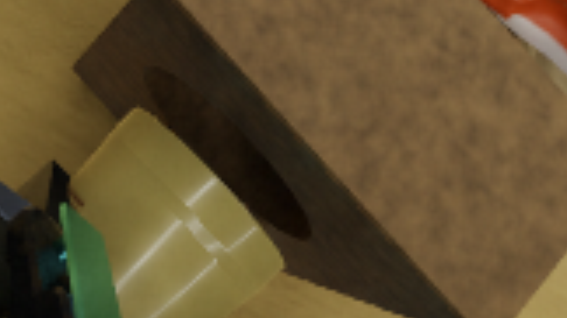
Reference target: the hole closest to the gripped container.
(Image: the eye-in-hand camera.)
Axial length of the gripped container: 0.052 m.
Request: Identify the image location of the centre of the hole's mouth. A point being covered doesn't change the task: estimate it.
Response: (222, 153)
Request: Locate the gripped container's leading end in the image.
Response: (207, 185)
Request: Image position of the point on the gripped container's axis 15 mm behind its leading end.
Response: (155, 236)
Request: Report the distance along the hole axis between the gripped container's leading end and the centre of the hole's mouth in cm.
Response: 0.80 cm
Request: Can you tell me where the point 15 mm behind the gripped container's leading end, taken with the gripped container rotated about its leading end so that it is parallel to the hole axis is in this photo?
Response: (156, 237)
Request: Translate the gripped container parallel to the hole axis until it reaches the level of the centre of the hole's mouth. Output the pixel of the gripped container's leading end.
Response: (233, 159)
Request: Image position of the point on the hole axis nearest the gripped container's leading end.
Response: (196, 178)
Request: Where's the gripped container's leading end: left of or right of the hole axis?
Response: Right
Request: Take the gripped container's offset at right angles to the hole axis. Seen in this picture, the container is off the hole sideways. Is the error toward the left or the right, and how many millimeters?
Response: Toward the right, 2.6 mm
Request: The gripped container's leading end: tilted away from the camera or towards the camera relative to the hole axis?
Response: Towards
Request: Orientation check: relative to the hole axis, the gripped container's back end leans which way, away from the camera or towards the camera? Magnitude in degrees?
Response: 3.4° away
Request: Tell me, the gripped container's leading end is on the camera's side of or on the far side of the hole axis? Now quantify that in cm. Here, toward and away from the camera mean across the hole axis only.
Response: Unclear from this view: probably between 1.60 cm to the camera's side and 0.00 cm. A closer look or another angle would help.
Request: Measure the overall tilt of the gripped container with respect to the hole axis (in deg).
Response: 3.4
